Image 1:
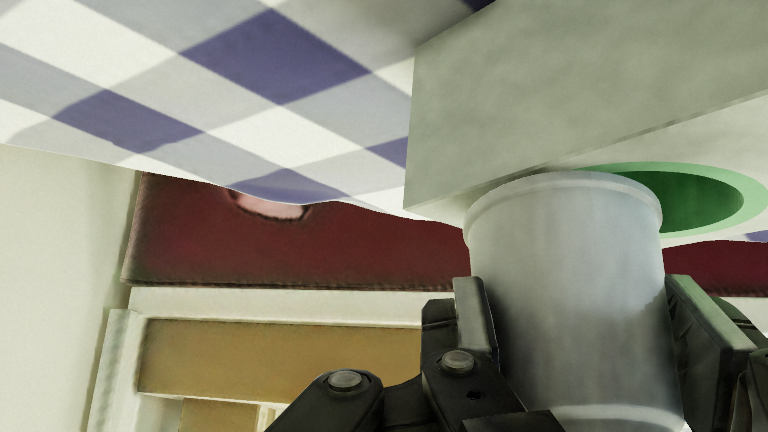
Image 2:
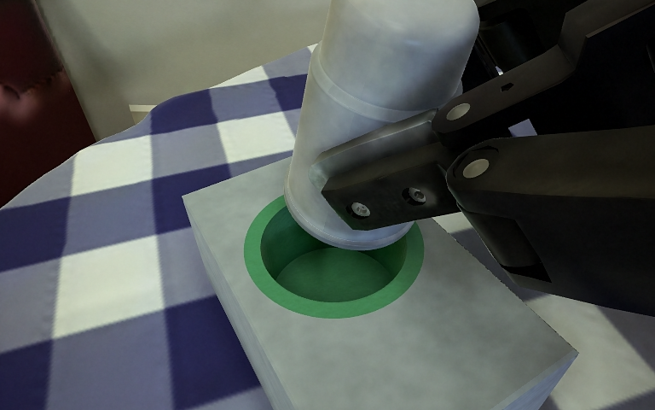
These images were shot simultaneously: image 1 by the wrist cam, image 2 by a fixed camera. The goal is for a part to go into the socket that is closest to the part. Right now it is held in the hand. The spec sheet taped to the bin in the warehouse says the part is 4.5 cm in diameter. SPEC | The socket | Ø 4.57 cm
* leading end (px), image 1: (559, 221)
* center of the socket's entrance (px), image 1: (635, 206)
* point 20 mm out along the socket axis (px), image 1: (637, 290)
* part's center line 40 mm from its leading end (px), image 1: (578, 391)
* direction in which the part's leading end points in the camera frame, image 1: [0.02, -0.87, 0.49]
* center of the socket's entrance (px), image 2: (333, 240)
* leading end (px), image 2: (351, 193)
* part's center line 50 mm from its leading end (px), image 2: (389, 64)
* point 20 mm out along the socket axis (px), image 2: (332, 193)
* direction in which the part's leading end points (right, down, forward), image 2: [-0.15, 0.62, 0.77]
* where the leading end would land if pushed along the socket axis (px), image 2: (350, 204)
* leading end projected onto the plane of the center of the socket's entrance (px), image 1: (559, 201)
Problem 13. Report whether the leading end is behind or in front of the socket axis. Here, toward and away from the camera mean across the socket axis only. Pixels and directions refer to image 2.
behind
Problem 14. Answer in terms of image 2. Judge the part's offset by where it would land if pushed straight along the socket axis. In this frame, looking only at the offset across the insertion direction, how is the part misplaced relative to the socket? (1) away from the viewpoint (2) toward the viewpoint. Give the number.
1
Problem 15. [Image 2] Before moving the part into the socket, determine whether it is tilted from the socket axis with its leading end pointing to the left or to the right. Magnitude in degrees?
left, 9.8°
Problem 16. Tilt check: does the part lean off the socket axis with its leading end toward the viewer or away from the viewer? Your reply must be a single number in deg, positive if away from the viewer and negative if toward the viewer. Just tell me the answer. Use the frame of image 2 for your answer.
7.8
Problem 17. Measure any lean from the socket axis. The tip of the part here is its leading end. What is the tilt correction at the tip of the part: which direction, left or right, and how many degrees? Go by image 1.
Right, 6.6°
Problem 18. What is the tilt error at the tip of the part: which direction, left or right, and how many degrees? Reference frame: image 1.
Left, 6.6°
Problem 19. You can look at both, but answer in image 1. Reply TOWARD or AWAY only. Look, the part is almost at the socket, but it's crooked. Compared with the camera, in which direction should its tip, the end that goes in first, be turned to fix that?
TOWARD
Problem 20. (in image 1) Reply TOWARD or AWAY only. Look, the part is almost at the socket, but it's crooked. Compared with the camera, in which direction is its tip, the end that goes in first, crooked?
AWAY
